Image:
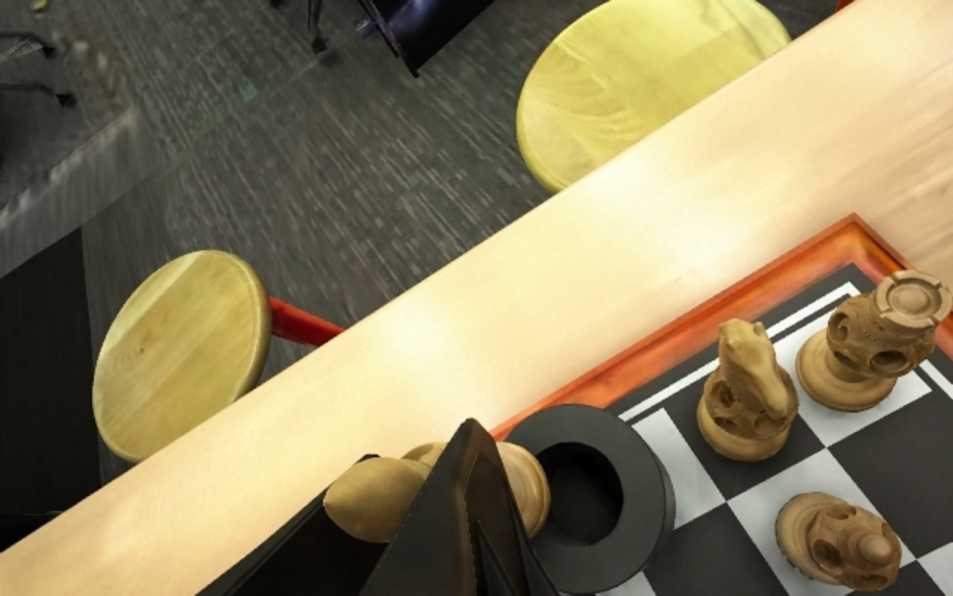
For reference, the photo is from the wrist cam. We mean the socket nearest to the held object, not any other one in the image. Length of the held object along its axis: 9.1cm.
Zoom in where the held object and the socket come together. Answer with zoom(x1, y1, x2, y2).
zoom(220, 106, 710, 596)
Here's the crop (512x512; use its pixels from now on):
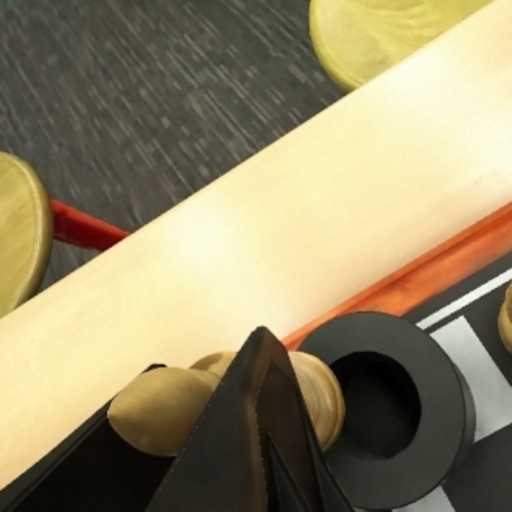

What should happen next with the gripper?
Tilt the held object's rear end 4 degrees up in the image, pivoting on its leading end. Move the held object 3.2 mm up in the image and 18.0 mm towards the camera. Then guide it straight in.
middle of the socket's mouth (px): (366, 404)
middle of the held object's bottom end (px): (294, 405)
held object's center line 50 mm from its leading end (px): (220, 412)
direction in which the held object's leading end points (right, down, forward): [0.35, 0.29, 0.89]
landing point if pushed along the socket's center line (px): (308, 406)
